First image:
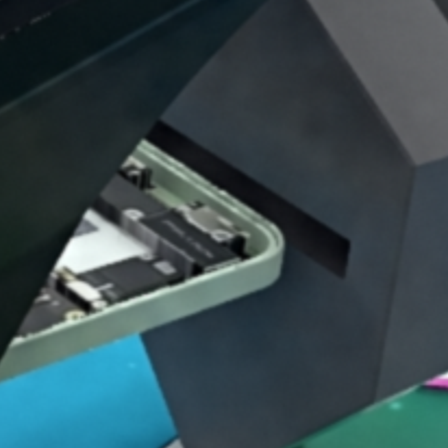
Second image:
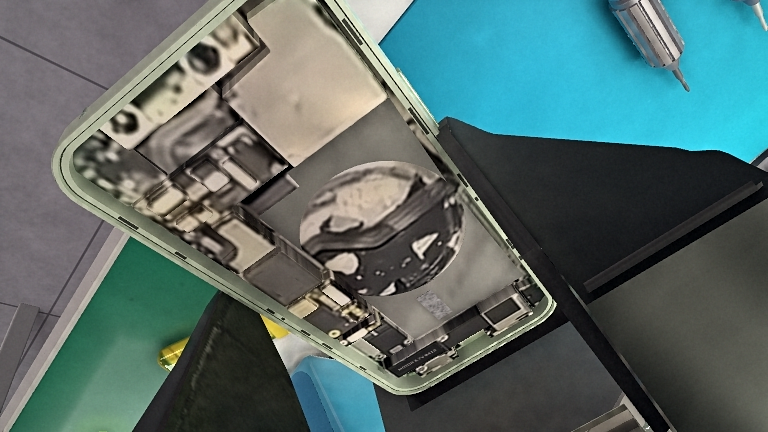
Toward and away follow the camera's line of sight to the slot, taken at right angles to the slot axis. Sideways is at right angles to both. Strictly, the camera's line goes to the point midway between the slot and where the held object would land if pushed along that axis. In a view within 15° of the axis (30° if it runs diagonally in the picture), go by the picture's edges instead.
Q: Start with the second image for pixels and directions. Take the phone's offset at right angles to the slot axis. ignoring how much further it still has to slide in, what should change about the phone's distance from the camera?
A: make it farther

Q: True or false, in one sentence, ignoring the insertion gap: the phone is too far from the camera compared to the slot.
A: False, it is not too far from the camera.

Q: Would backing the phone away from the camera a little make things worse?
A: No
